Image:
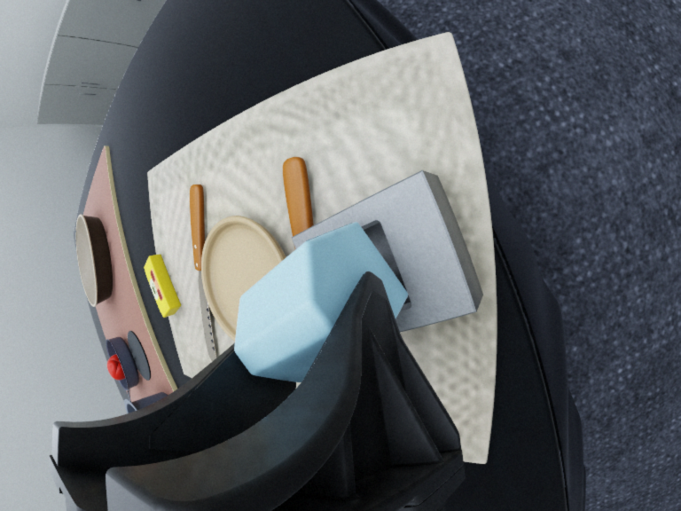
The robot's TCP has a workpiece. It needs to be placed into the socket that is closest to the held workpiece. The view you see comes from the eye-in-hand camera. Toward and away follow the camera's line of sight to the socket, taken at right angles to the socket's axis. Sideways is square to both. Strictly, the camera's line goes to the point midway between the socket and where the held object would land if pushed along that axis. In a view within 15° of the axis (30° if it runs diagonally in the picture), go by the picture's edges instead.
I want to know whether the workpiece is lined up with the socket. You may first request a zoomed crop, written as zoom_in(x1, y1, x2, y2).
zoom_in(210, 150, 530, 470)
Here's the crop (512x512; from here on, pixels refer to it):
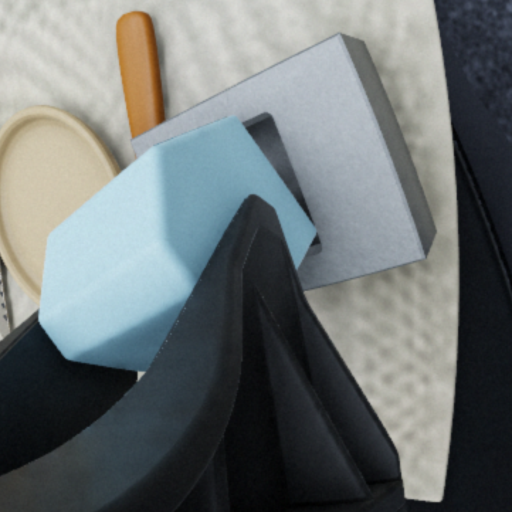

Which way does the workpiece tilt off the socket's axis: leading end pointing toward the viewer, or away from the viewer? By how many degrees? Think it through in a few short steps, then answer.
Leading end at (226, 207)
50 mm back along its center line: (157, 265)
If it were straight, that would be at (131, 248)
The difference has a component of 15.3 px toward the viewer
At about 2.75 px/mm, that's 15.3 / 2.75 = 5.6 mm
Its rear end leans asin(5.6 / 50) = 6° that way, so its leading end points away from the viewer
So: Away, 6°

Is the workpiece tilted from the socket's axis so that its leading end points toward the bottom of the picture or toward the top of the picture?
Up

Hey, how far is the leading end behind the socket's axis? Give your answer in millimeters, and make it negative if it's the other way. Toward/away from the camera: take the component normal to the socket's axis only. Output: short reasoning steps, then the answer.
Leading end at (226, 207), socket at (238, 202)
Gap along the axis ≈ 8.3 mm
Pushed straight in, it lands at (237, 202)
Its miss has a component of 0.5 px away from the viewer
Scale that way ≈ 2.38 px/mm
Offset = 0.5 / 2.38 = 0.2 mm
So: 0.2

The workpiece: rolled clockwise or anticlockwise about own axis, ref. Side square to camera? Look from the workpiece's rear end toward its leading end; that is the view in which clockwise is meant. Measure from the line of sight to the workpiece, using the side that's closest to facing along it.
Clockwise

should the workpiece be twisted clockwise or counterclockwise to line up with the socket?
clockwise

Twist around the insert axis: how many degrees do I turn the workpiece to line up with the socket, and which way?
12°, clockwise

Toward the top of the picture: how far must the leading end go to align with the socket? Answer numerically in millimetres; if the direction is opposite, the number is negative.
-0.3

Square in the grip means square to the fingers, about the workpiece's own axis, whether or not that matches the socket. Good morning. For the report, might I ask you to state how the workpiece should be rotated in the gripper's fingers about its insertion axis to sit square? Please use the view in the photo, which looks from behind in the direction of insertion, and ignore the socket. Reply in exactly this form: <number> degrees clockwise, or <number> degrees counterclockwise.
13 degrees clockwise
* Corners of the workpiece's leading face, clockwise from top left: (142, 185), (235, 112), (319, 231), (217, 290)
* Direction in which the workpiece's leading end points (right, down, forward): [0.38, -0.23, 0.89]
